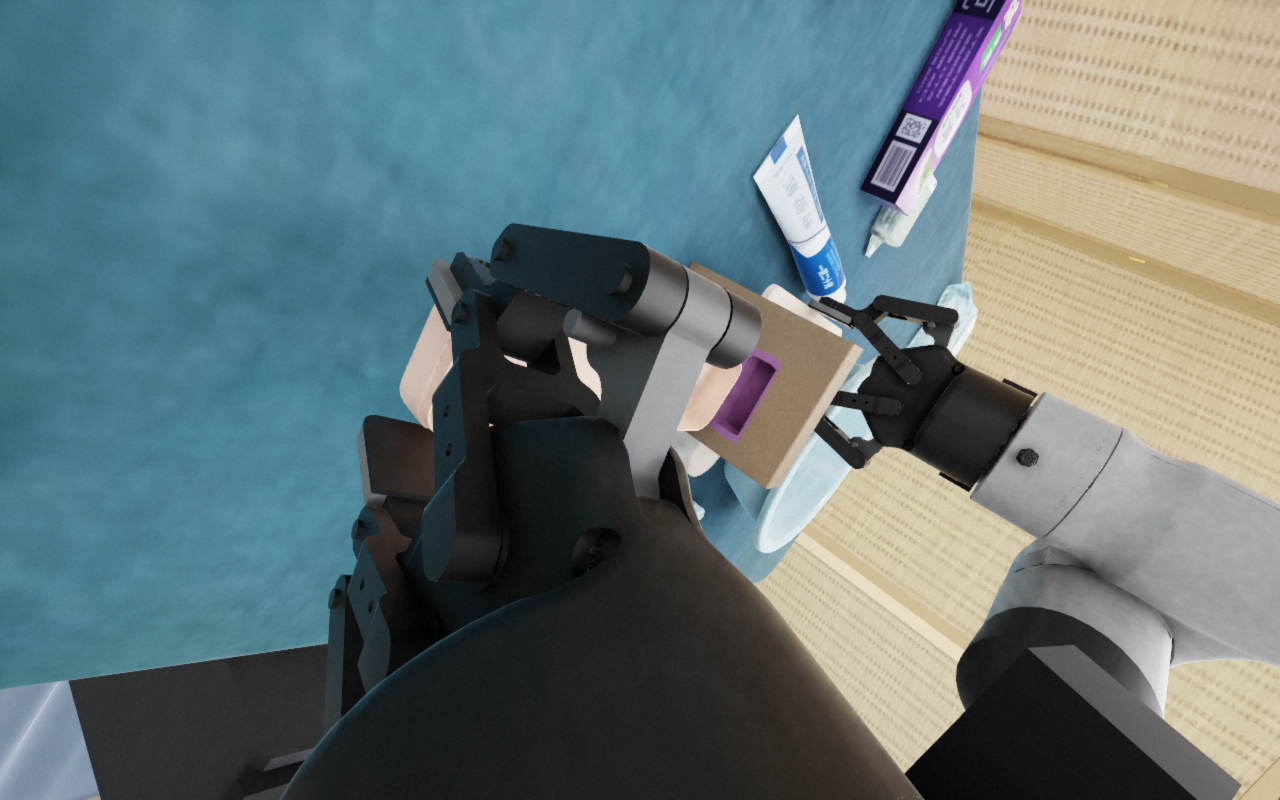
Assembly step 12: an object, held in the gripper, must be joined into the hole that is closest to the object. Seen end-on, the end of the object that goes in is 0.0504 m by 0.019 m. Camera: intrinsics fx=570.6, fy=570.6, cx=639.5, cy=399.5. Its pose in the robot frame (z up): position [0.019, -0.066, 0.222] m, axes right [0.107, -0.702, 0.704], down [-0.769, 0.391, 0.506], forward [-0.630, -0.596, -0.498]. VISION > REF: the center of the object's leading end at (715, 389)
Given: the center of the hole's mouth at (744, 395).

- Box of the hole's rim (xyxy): [713, 353, 776, 437]
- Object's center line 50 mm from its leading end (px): (673, 385)
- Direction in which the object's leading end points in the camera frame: [0.55, 0.04, 0.83]
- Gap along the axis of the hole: 32 mm
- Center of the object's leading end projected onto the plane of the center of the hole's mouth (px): (736, 393)
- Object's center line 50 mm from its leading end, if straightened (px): (674, 382)
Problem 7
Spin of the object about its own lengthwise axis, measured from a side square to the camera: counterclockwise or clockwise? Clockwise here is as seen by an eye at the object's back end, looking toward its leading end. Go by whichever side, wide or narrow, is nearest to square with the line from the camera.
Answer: Clockwise
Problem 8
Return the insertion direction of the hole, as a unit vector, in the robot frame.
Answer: [-0.51, -0.86, 0.00]
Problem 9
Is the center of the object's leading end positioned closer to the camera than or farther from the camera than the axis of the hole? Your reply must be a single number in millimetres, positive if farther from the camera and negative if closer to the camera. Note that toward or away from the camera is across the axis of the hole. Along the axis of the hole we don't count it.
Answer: 5
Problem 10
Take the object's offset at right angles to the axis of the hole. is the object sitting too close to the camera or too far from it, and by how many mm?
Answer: too far from the camera, 5 mm
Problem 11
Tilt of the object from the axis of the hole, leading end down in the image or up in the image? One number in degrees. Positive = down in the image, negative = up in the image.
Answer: -1
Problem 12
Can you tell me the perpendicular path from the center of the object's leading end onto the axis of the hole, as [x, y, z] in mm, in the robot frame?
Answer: [1.4, -0.8, 5.2]
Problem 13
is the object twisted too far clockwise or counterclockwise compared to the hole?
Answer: clockwise
